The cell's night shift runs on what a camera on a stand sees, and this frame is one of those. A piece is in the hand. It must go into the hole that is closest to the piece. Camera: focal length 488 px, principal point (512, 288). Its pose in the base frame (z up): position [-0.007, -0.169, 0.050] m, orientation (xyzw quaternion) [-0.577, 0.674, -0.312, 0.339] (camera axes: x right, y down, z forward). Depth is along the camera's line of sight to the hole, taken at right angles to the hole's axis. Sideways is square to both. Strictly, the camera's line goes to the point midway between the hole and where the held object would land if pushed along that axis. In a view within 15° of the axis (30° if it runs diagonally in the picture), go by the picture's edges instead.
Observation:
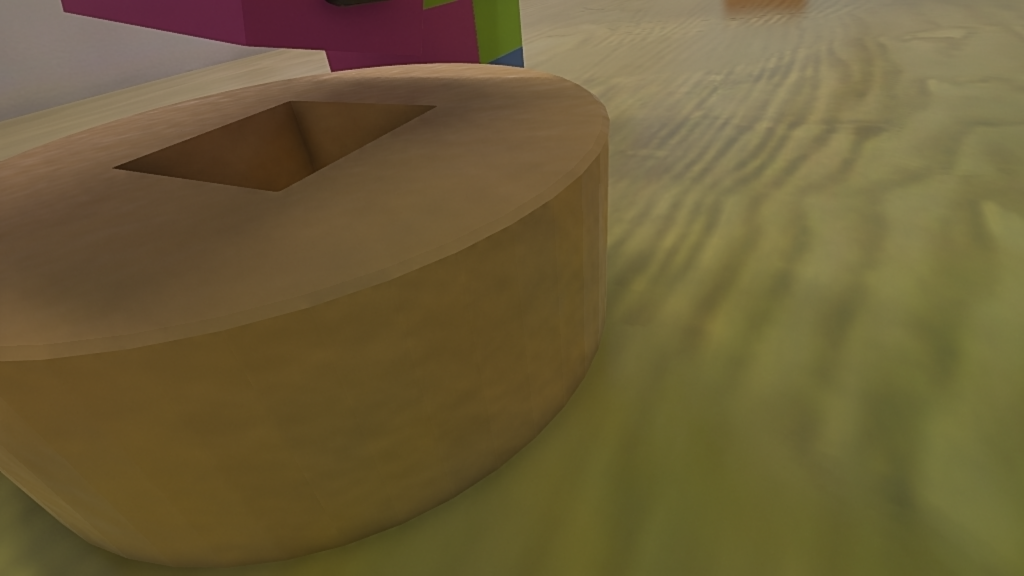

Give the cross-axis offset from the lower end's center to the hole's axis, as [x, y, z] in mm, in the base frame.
[-5.3, -0.2, 0.0]

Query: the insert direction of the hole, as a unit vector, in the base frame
[0.00, 0.00, -1.00]

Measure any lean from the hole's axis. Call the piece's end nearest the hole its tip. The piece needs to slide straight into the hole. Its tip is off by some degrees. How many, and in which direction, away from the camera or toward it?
2 degrees, toward the camera.

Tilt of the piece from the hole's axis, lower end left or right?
left

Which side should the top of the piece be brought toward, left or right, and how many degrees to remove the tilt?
Left, 15°

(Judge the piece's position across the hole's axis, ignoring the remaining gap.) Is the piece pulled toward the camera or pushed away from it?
pushed

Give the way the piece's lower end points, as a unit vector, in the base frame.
[-0.12, 0.24, -0.96]

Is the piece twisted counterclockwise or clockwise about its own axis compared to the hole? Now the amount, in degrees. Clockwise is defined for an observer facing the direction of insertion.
0 degrees

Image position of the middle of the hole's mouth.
(285, 134)

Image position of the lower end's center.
(263, 36)

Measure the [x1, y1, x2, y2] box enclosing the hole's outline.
[110, 100, 438, 192]

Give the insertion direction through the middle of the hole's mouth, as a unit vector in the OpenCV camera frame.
[0.10, 0.81, 0.58]

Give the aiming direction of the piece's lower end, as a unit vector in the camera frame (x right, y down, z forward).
[-0.13, 0.88, 0.45]

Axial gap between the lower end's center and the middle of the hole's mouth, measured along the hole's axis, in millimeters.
12.3 mm
